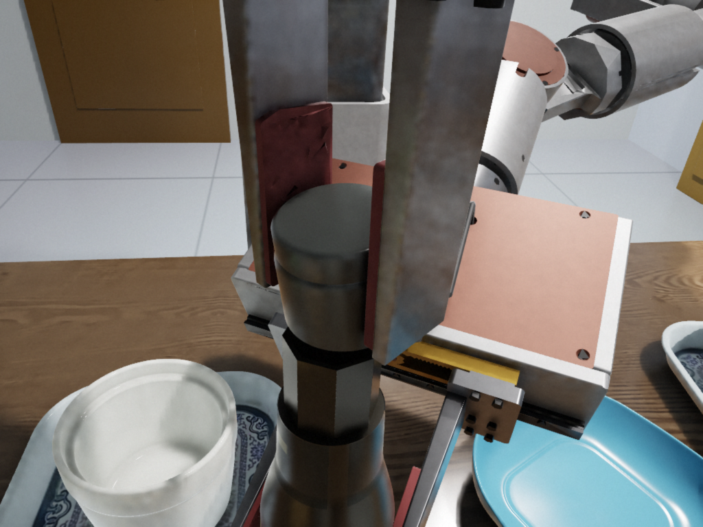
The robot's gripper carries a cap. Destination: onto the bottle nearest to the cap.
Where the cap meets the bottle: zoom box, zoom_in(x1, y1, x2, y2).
zoom_in(240, 130, 520, 410)
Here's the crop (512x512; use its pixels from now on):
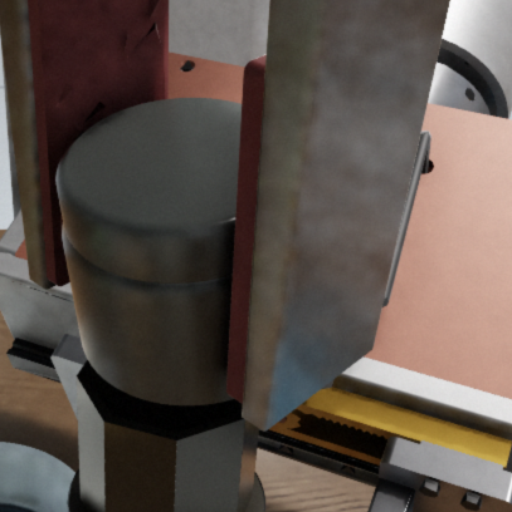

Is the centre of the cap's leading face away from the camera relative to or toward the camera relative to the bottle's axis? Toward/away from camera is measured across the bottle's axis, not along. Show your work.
Bottom at (194, 320), bottle at (170, 374)
Gap along the axis ≈ 7.0 mm
Pushed straight on, it lands at (192, 360)
Its miss has a component of 14.6 px away from the camera
Scale that way ≈ 4.63 px/mm
Offset = 14.6 / 4.63 = 3.2 mm
Answer: Away

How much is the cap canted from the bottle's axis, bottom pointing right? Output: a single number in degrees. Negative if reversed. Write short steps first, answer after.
Bottom at (194, 320)
20 mm back along its center line: (184, 201)
If it were straight, that would be at (200, 193)
The difference has a component of 16.1 px left
At about 8.02 px/mm, that's 16.1 / 8.02 = 2.0 mm
Its upper end leans asin(2.0 / 20) = 6° that way, so its bottom points right
Answer: 6

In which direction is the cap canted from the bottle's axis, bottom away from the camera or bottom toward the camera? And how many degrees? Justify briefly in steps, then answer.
Bottom at (194, 320)
20 mm back along its center line: (184, 201)
If it were straight, that would be at (200, 193)
The difference has a component of 7.6 px toward the camera
At about 3.98 px/mm, that's 7.6 / 3.98 = 1.9 mm
Its upper end leans asin(1.9 / 20) = 5° that way, so its bottom points away from the camera
Answer: 5 degrees away

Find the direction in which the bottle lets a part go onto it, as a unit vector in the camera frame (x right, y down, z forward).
[-0.04, 0.84, 0.54]

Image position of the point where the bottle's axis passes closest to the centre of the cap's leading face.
(172, 334)
